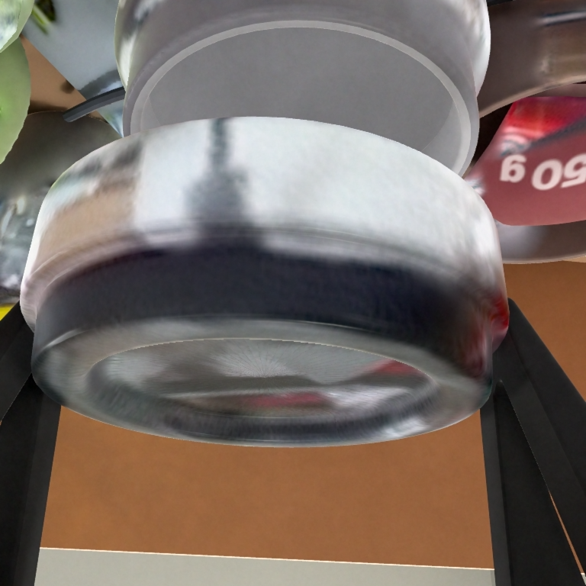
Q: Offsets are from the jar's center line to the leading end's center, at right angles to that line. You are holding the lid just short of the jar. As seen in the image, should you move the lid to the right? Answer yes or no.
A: Yes

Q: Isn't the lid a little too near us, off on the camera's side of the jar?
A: Yes
